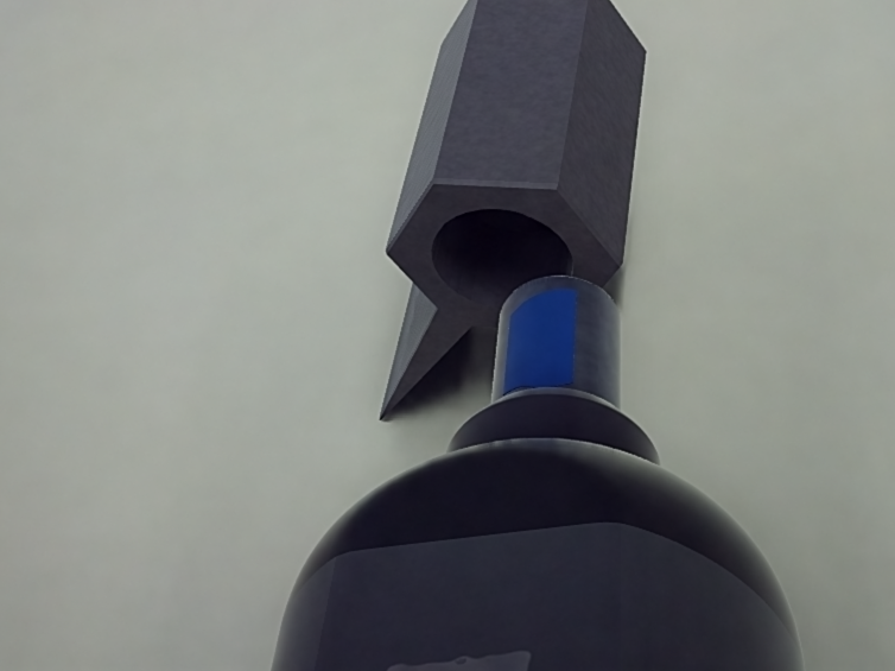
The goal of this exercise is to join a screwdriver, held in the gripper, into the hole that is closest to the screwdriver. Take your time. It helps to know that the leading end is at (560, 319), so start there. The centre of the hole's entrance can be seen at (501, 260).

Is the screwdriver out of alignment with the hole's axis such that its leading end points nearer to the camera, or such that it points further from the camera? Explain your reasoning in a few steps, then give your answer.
If it were straight, the screwdriver would be seen about 49° from end-on
It's seen about 43° from end-on
Its rear end leans 49 - 43 = 6° nearer to the camera, so its leading end points further from the camera
Final answer: further
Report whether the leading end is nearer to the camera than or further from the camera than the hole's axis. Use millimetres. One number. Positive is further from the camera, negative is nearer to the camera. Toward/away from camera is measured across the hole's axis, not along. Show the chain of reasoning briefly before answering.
Leading end at (560, 319), hole at (501, 260)
Gap along the axis ≈ 16.7 mm
Pushed straight in, it lands at (580, 183)
Its miss has a component of 89.3 px nearer to the camera
Scale that way ≈ 7.3 px/mm
Offset = 89.3 / 7.3 = 12.2 mm
Final answer: -12.2
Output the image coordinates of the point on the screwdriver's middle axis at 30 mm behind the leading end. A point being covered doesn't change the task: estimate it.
(544, 616)
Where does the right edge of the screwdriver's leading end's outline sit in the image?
(620, 326)
